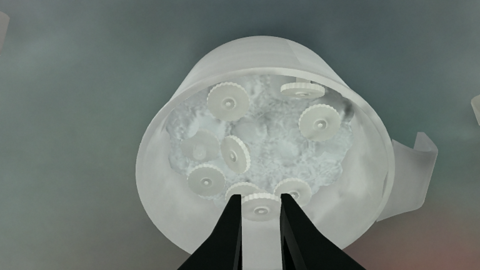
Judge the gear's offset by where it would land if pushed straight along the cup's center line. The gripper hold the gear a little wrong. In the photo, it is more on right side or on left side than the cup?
Left side
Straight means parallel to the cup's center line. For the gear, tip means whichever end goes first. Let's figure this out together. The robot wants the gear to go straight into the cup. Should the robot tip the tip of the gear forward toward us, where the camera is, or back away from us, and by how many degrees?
Back away from us, 16.3 degrees.
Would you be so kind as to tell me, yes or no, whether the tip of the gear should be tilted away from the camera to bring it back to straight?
Yes
